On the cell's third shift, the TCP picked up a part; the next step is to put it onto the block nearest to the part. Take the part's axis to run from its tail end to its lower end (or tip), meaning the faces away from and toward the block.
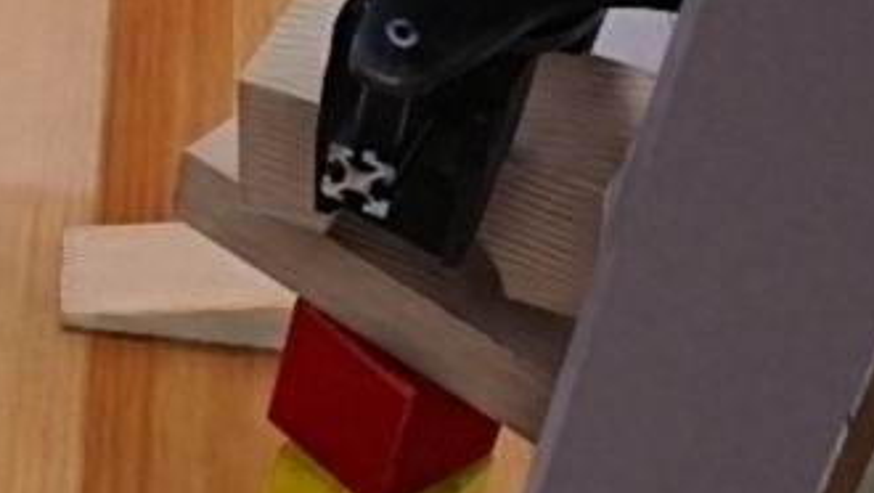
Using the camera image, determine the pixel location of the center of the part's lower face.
(445, 209)
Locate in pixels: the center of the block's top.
(447, 244)
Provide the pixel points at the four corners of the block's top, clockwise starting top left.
(179, 147), (283, 78), (723, 343), (631, 428)
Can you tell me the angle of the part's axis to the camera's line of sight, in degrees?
45
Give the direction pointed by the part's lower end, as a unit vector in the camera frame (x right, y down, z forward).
[0.00, 0.69, 0.72]
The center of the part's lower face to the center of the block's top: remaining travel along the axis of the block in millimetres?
7 mm
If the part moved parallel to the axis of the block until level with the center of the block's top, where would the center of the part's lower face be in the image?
(436, 242)
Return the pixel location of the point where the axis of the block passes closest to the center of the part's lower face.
(456, 211)
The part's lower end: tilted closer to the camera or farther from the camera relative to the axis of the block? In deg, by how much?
8° farther
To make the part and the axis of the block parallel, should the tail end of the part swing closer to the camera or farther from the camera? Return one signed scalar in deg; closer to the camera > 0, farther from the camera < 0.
-8
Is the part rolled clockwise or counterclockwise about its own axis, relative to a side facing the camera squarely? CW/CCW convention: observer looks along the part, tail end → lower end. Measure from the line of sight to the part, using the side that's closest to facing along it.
Clockwise
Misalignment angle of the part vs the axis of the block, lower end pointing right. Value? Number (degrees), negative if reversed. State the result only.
9
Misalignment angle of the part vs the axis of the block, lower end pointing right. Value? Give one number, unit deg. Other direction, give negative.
9
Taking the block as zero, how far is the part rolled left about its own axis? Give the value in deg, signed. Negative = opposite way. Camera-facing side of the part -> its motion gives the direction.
-13
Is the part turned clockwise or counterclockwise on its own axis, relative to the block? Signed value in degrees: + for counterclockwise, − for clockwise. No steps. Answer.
13
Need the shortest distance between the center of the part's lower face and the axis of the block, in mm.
2
